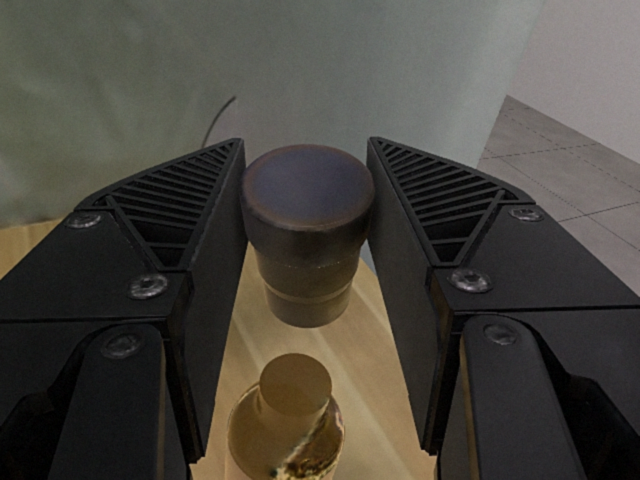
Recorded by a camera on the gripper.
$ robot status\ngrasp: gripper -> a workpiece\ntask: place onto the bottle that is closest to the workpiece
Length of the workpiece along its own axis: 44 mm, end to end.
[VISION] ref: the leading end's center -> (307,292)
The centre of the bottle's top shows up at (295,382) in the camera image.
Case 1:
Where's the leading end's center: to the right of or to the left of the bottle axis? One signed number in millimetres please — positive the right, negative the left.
-1.9
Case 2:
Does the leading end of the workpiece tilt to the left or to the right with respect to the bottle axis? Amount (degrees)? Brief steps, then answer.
Leading end at (307,292)
30 mm back along its center line: (306,224)
If it were straight, that would be at (322,214)
The difference has a component of 13.6 px to the left
At about 3.73 px/mm, that's 13.6 / 3.73 = 3.6 mm
Its rear end leans asin(3.6 / 30) = 7° that way, so its leading end points to the right
Answer: Right, 7°
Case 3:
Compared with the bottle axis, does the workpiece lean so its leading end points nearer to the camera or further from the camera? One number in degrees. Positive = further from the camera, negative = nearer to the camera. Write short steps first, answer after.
Leading end at (307,292)
30 mm back along its center line: (306,224)
If it were straight, that would be at (322,214)
The difference has a component of 10.9 px nearer to the camera
At about 2.14 px/mm, that's 10.9 / 2.14 = 5.1 mm
Its rear end leans asin(5.1 / 30) = 10° that way, so its leading end points further from the camera
Answer: 10
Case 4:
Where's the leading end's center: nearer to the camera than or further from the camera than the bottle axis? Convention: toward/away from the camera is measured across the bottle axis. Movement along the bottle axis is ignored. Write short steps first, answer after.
Leading end at (307,292), bottle at (295,382)
Gap along the axis ≈ 33.3 mm
Pushed straight on, it lands at (295,357)
Its miss has a component of 24.3 px further from the camera
Scale that way ≈ 2.41 px/mm
Offset = 24.3 / 2.41 = 10.1 mm
Answer: Further
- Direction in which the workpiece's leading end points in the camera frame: [-0.01, 0.68, 0.73]
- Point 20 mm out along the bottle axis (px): (303,345)
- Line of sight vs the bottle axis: 34°
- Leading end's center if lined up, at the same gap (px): (309,317)
